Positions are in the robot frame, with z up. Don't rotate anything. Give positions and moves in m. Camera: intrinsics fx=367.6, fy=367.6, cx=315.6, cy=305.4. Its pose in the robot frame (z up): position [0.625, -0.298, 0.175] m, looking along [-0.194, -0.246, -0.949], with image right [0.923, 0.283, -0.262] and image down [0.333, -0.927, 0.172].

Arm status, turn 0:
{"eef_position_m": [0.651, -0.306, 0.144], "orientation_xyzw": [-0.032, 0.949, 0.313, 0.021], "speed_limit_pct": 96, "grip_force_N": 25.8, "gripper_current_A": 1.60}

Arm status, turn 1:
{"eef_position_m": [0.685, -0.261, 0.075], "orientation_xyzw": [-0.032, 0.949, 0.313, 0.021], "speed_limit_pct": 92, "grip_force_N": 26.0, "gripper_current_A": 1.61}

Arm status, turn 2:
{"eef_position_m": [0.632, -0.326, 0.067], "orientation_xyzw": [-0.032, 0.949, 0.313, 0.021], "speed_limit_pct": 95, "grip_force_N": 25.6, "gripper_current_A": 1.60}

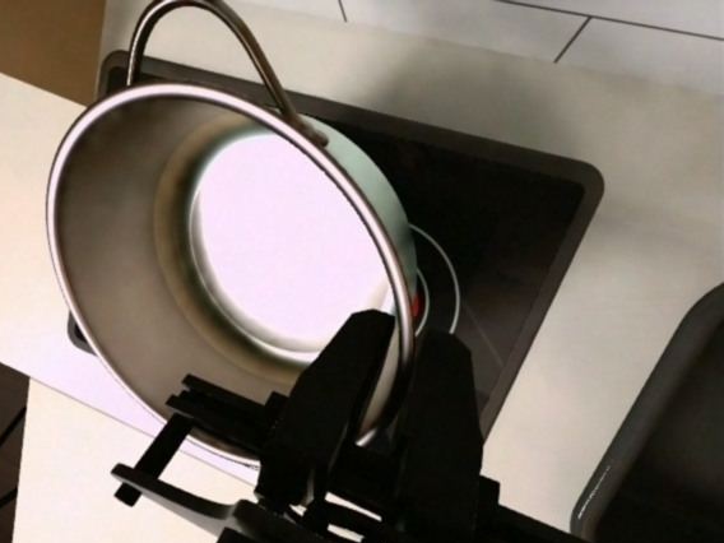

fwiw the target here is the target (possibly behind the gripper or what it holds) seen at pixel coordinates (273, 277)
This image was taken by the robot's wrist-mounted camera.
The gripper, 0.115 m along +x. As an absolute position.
[0.747, -0.326, 0.067]
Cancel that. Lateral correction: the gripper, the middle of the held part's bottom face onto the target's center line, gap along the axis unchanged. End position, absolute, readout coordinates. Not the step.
[0.611, -0.347, 0.067]
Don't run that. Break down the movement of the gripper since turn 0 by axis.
[-0.019, -0.020, -0.077]
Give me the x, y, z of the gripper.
[0.632, -0.326, 0.067]
